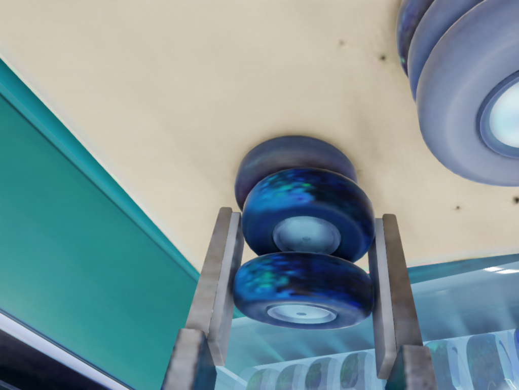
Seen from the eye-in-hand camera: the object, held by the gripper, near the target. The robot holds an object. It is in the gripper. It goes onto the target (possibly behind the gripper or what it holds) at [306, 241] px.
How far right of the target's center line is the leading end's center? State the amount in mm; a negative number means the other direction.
-0.2

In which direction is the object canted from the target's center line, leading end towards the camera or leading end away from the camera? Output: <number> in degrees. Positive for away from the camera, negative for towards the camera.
-14

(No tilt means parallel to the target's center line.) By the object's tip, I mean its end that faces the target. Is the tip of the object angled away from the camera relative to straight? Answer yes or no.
no

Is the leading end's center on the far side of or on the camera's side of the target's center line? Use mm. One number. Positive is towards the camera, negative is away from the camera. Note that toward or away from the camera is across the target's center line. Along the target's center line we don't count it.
-7.6

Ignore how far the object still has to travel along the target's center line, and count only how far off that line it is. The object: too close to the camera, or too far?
Too far

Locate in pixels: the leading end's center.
(303, 272)

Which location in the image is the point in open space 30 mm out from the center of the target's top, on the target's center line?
(300, 327)

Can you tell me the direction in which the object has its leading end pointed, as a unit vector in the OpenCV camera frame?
[0.09, -0.87, 0.48]

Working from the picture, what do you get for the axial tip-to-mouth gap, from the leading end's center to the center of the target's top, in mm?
6.9 mm

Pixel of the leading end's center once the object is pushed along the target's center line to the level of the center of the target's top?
(304, 255)

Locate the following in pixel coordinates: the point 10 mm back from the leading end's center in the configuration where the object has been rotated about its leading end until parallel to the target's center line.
(301, 299)

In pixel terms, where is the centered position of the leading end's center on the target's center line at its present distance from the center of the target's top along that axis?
(305, 259)

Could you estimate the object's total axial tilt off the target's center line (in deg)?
14 degrees
